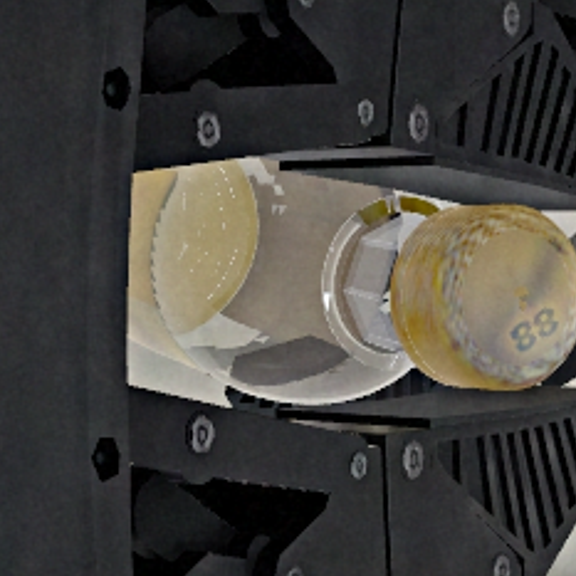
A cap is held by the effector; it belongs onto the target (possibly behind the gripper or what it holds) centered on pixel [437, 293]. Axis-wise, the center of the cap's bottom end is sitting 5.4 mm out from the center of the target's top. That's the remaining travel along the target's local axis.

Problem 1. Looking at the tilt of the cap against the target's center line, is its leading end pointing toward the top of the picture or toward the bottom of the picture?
down
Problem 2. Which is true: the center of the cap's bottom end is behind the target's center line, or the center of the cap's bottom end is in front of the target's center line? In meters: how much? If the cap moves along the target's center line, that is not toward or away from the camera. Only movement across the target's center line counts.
behind, 0.0023 m
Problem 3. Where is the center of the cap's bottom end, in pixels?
(464, 296)
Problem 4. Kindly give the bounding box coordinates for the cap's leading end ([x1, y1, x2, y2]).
[388, 205, 534, 386]
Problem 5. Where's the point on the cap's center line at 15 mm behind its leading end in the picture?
(512, 297)
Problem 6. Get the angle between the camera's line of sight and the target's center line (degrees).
30°
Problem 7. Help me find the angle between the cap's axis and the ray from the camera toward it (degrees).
32°
